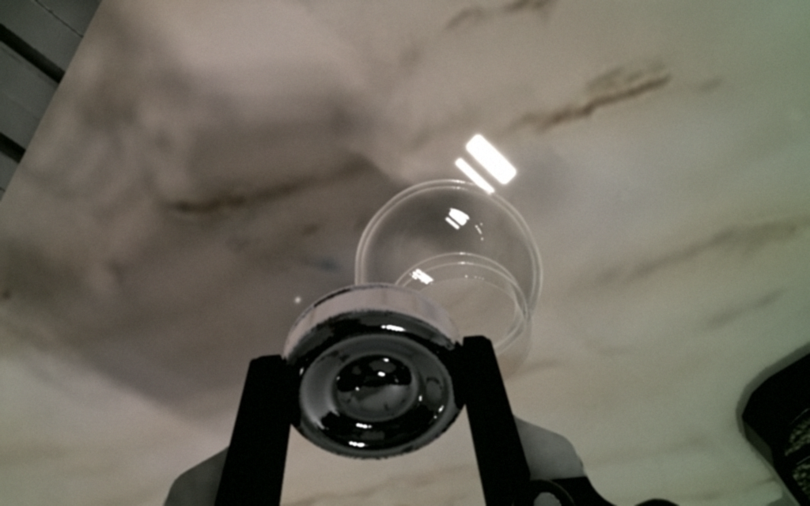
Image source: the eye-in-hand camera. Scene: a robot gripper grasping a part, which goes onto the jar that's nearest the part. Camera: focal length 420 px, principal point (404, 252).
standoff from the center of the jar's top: 0.010 m
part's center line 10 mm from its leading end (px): (375, 383)
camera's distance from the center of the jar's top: 13.8 cm
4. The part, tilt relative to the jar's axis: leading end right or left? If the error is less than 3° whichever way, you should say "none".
left
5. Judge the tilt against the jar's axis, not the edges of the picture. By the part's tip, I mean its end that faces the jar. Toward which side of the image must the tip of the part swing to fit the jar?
Right
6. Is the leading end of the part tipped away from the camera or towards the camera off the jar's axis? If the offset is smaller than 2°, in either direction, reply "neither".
neither
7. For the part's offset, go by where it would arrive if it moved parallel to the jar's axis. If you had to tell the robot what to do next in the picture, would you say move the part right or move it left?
I'd say move it right.
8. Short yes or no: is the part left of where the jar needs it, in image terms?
Yes
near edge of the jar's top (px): (459, 272)
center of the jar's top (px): (459, 340)
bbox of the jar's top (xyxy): [386, 273, 534, 397]
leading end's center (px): (375, 360)
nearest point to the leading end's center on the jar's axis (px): (463, 360)
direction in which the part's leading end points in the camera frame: [-0.08, -0.41, 0.91]
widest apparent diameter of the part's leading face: 179 px
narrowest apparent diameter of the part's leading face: 144 px
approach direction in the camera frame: [0.00, -0.40, 0.92]
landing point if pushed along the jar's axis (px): (377, 340)
